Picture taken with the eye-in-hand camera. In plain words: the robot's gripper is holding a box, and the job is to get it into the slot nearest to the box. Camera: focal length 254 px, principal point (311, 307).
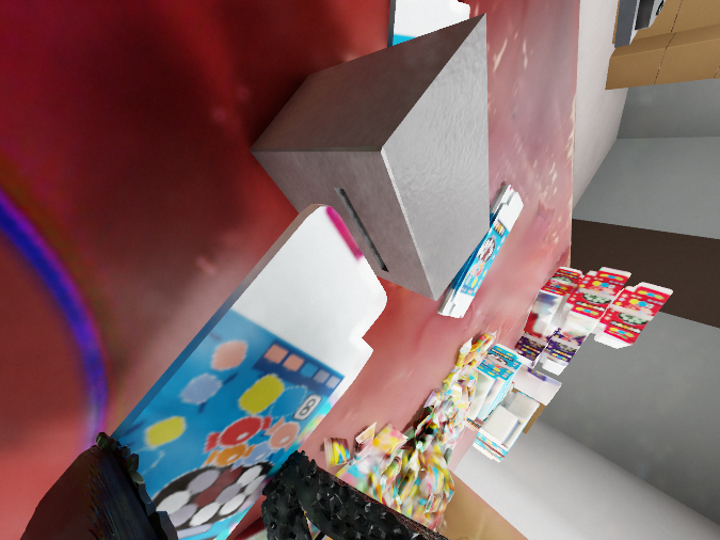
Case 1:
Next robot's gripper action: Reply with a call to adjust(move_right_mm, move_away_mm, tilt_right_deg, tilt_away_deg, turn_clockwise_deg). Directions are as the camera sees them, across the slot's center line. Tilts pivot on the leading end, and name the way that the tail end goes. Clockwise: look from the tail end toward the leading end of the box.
adjust(-3.1, 26.6, 2, -1, 0)
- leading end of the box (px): (362, 258)
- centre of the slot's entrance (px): (366, 237)
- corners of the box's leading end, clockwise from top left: (321, 198), (331, 200), (389, 297), (382, 293)
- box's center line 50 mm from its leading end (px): (238, 408)
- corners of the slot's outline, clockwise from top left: (333, 187), (343, 188), (389, 272), (381, 269)
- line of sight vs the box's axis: 73°
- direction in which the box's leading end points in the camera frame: [0.64, -0.77, 0.03]
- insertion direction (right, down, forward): [0.60, -0.80, 0.05]
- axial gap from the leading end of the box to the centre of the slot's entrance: 15.8 mm
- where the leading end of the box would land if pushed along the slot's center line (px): (398, 211)
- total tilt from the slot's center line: 3°
